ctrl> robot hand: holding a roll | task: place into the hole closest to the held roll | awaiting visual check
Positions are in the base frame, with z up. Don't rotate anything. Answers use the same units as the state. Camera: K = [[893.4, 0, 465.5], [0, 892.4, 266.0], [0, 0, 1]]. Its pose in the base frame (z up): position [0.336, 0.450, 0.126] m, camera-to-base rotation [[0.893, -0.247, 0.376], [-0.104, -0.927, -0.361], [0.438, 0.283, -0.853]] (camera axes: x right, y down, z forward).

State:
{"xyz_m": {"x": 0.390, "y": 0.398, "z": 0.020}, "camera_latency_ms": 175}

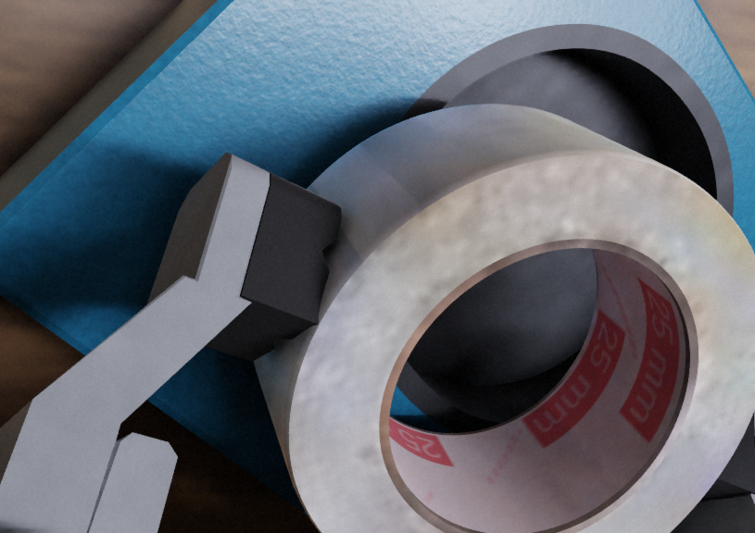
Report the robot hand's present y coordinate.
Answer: 0.398
